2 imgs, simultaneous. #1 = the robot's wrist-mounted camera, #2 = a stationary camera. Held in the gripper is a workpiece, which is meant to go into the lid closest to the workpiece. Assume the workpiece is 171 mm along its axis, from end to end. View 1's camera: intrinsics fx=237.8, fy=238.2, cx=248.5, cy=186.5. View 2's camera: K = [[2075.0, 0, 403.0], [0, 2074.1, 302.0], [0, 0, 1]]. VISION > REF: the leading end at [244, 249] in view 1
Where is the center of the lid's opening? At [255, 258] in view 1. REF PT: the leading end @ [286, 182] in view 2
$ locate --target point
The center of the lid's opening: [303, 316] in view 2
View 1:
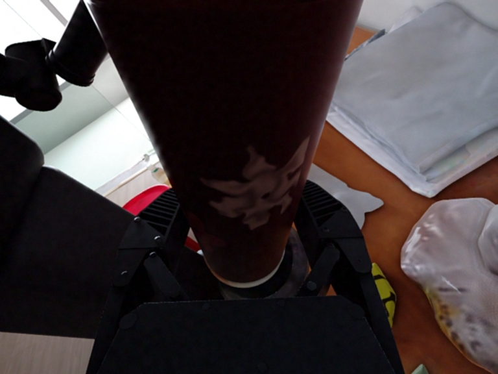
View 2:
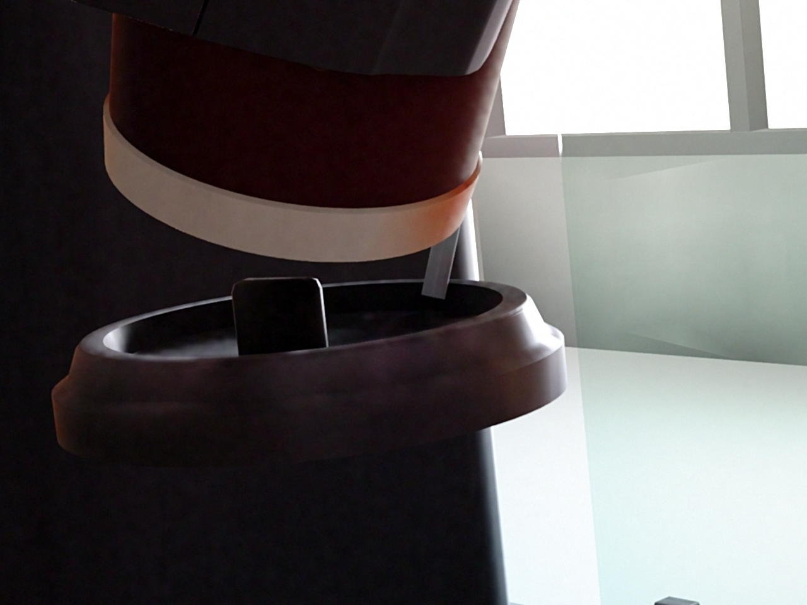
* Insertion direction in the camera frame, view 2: [0.10, 0.98, 0.15]
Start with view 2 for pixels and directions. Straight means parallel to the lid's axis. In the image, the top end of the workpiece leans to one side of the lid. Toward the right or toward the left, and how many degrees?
Toward the right, 14°
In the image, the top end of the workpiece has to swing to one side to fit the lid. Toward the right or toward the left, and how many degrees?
Toward the left, 14°
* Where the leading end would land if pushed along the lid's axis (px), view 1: [255, 258]
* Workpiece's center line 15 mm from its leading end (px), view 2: [298, 103]
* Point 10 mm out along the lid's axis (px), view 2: [297, 261]
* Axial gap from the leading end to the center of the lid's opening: 24.2 mm
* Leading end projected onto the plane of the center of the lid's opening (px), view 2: [301, 316]
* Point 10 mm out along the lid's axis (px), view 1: [251, 254]
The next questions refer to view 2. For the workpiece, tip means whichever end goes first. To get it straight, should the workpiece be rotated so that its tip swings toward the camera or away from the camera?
Toward the camera
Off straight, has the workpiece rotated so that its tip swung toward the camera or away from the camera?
Away from the camera
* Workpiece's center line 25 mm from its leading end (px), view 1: [243, 233]
